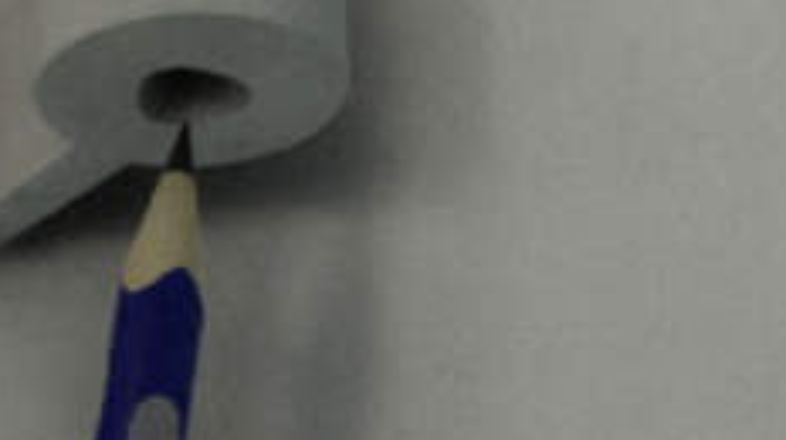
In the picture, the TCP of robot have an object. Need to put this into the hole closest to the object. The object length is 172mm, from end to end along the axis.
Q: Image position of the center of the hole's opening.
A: [189, 97]
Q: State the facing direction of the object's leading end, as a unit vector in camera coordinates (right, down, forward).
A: [0.16, -0.95, 0.27]
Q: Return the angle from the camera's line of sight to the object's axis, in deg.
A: 66
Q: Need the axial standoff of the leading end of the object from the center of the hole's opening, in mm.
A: 2.6
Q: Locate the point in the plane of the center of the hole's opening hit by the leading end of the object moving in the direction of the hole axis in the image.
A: [185, 95]
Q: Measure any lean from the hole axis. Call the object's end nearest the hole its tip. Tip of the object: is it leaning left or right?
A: Right.
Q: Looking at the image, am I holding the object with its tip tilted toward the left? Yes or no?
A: No
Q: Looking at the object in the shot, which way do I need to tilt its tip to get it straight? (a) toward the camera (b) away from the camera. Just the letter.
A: b
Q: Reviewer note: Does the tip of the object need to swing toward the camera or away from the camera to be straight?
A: The tip needs to swing 4° away from the camera.
